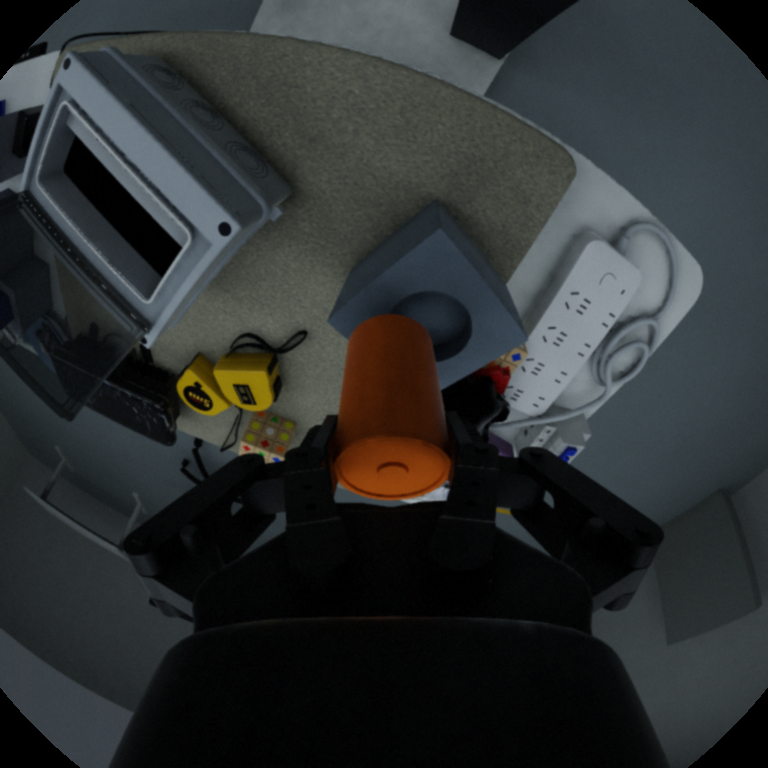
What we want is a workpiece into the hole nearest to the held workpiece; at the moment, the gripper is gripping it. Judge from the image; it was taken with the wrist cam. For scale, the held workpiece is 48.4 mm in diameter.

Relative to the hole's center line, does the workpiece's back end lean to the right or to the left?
right
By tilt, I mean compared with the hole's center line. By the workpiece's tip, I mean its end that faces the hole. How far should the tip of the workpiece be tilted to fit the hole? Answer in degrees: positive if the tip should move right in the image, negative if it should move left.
+6.1°
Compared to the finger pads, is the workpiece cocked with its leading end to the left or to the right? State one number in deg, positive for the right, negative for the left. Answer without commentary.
-0.2
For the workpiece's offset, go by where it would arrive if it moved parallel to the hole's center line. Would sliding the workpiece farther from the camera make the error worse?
Yes
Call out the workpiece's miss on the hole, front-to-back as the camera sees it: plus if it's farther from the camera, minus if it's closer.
+1.9 mm
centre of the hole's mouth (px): (429, 329)
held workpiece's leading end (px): (390, 350)
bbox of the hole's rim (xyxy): [387, 292, 472, 362]
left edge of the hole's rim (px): (386, 326)
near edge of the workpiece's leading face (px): (391, 313)
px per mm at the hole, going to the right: 1.6
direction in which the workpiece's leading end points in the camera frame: [0.00, -0.68, 0.73]
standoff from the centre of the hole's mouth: 21.6 mm
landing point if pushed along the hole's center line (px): (393, 329)
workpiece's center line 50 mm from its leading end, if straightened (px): (379, 416)
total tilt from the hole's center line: 6.2 degrees
